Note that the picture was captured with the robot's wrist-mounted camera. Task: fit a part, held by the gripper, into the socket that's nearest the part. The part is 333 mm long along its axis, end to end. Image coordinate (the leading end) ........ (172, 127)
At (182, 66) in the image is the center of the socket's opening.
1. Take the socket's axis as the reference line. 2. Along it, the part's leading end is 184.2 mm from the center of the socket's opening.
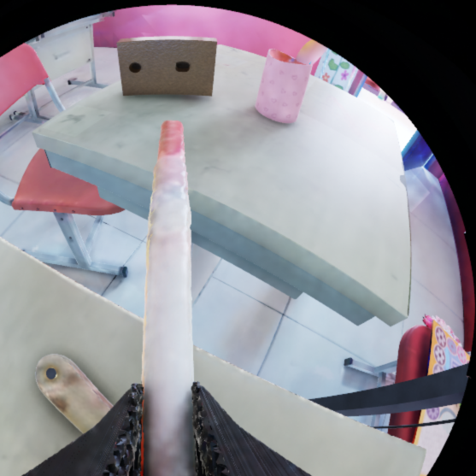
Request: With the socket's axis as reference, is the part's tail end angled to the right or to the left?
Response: right
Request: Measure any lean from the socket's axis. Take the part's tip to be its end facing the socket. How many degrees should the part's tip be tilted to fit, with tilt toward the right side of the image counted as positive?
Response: 2°
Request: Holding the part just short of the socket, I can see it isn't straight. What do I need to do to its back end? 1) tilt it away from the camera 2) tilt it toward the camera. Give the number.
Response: 1
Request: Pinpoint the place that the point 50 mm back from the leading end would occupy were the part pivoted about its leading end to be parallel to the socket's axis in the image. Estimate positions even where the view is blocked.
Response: (167, 161)
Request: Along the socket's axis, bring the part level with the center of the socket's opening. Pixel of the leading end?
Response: (182, 66)
